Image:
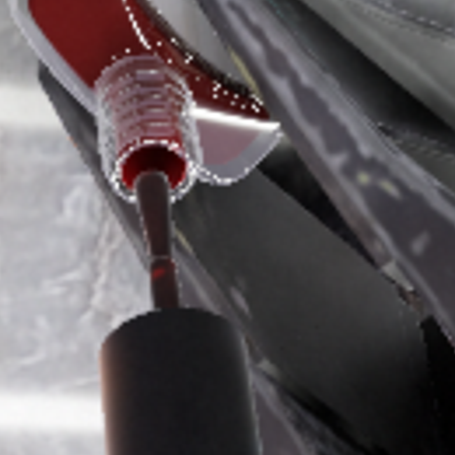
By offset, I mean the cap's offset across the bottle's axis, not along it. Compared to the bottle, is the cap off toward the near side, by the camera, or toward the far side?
Toward the near side, 4.8 mm.

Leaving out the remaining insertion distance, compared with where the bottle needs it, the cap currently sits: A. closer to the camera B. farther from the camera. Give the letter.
A

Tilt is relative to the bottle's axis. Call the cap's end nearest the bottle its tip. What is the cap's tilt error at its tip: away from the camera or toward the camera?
The tip is off by 3° toward the camera.

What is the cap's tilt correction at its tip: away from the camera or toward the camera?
The tip needs 3° away from the camera.
